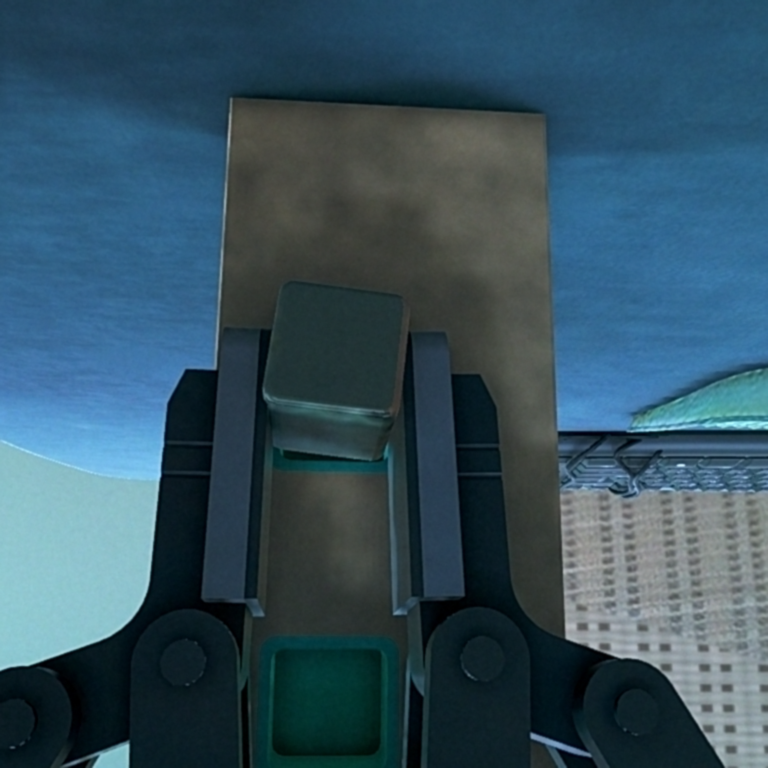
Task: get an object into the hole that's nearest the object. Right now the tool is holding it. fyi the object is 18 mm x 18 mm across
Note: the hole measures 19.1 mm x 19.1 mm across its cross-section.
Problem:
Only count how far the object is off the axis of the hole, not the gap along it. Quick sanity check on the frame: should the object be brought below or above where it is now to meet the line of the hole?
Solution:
Above

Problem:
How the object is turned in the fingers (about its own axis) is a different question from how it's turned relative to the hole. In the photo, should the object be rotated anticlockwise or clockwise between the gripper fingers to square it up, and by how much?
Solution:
It should be rotated 7° anticlockwise between the fingers.

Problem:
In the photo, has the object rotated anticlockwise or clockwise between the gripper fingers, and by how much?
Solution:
It has rotated 7° clockwise between the fingers.

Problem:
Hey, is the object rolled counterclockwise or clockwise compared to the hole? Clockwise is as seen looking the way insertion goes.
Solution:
clockwise

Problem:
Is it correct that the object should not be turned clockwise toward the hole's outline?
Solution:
Yes

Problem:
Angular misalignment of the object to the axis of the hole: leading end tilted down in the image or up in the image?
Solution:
down

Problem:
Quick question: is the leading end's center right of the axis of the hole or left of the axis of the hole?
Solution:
left

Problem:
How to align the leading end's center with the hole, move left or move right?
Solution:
right
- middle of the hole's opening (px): (335,407)
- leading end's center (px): (332,401)
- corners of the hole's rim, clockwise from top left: (283,353), (390,356), (389,462), (278,460)
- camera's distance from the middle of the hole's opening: 14.6 cm

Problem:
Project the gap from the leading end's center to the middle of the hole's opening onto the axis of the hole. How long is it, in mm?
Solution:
Can't tell exactly from nearly end-on: roughly 12 to 27 mm. A side view would settle it.
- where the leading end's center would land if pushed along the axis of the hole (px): (331,419)
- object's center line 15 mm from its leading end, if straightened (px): (334,379)
